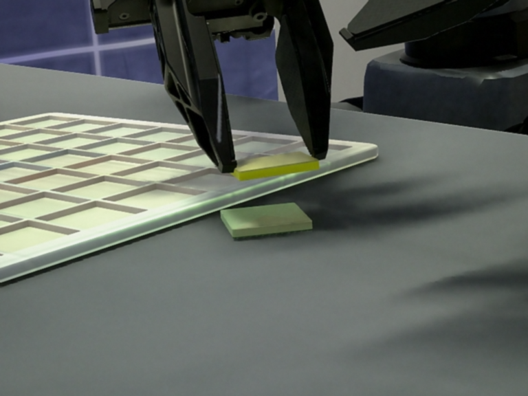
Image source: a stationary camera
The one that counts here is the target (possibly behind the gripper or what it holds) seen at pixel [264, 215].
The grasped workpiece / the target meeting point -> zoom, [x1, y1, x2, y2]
[150, 110, 350, 310]
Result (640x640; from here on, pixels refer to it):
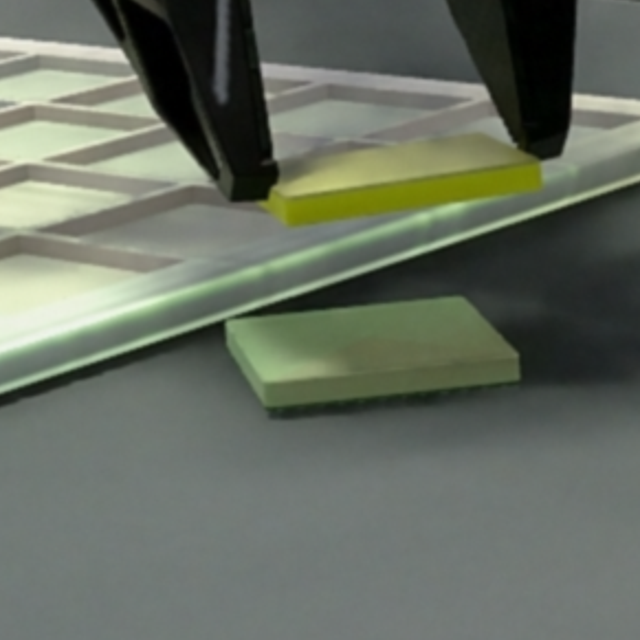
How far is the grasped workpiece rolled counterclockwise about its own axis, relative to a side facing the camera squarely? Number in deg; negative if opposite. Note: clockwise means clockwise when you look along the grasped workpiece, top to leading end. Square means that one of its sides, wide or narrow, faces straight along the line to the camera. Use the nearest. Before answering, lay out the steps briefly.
Across its leading end, its midline runs from (266, 211) to (514, 174)
Square to the camera, that would run from (264, 208) to (517, 177)
So it's rolled about 11° counterclockwise
=> 11
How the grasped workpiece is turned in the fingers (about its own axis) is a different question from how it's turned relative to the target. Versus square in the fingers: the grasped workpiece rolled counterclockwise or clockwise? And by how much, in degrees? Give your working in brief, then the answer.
Across its leading end, its midline runs from (266, 211) to (514, 174)
Square in the fingers, that would run from (266, 211) to (514, 174)
So it's rolled about 0°
=> 0°
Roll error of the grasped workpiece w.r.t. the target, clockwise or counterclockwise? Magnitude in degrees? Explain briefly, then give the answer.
Across its leading end, its midline runs from (266, 211) to (514, 174)
Matched to the target, that would run from (266, 211) to (514, 174)
So it's rolled about 0°
=> 0°
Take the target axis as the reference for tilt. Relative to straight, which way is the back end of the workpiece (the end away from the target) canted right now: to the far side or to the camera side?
Far side
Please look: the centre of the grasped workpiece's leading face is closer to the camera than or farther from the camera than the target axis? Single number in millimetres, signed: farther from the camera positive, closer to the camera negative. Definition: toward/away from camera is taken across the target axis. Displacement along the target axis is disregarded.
1.2
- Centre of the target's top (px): (368, 336)
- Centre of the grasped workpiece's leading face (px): (391, 192)
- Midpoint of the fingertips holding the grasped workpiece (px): (395, 184)
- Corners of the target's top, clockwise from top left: (222, 319), (464, 294), (522, 354), (263, 382)
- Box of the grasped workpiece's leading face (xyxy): [246, 160, 545, 228]
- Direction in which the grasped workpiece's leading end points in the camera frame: [0.12, 0.98, 0.17]
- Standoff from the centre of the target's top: 15.1 mm
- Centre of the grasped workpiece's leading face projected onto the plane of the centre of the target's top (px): (398, 332)
